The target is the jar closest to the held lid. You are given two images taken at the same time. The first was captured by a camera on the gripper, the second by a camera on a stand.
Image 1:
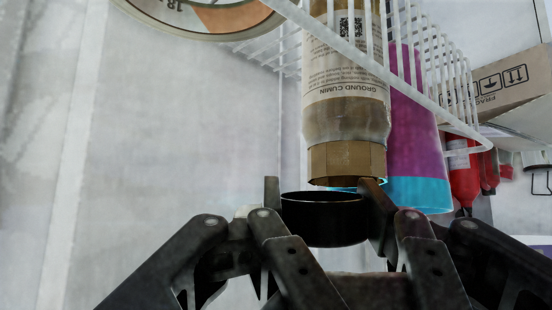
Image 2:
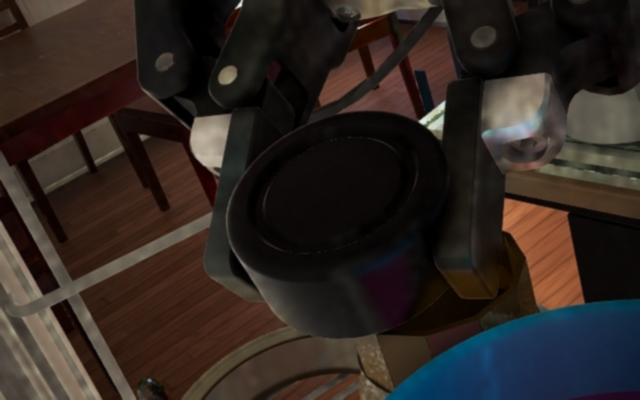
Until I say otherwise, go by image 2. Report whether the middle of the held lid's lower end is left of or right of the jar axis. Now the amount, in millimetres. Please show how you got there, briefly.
Leading end at [361, 249], jar at [429, 272]
Gap along the axis ≈ 6.6 mm
Pushed straight on, it lands at [370, 275]
Its miss has a component of 57.0 px left
Scale that way ≈ 4.94 px/mm
Offset = 57.0 / 4.94 = 11.5 mm
So: Left, 11.5 mm
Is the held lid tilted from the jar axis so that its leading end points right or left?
Right
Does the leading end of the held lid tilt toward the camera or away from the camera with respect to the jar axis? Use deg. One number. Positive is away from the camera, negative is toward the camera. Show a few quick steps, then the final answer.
If it were straight, the held lid would be seen about 58° from end-on
It's seen about 45° from end-on
Its back end leans 58 - 45 = 13° toward the camera, so its leading end points away from the camera
So: 13
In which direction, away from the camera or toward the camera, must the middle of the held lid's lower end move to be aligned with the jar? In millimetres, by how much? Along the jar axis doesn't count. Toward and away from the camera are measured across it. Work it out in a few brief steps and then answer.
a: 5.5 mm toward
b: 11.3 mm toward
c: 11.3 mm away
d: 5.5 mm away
Image 2: leading end at [361, 249], jar at [429, 272]
Image 1: leading end at [321, 195], jar at [347, 182]
Let g be the gap along the axis, d the offset away from image 2's camera, and s the offset to the right in image 2
s ≈ -11.5 mm
In image 2 it looks 8.3 mm out along the axis: 0.82 g + 0.57 d + 0.02 s = 8.3
In image 1 it looks 6.0 mm out along the axis: 0.99 g - 0.15 d - 0.03 s = 6.0
Solving: g = 6.6 mm, d = 5.5 mm
So: a
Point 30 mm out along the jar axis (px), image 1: [348, 246]
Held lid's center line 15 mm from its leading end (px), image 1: [321, 226]
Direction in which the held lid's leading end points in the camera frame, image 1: [-0.01, -1.00, -0.01]
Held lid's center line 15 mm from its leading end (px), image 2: [338, 199]
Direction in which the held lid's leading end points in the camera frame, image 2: [0.33, 0.68, 0.66]
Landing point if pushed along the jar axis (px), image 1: [321, 181]
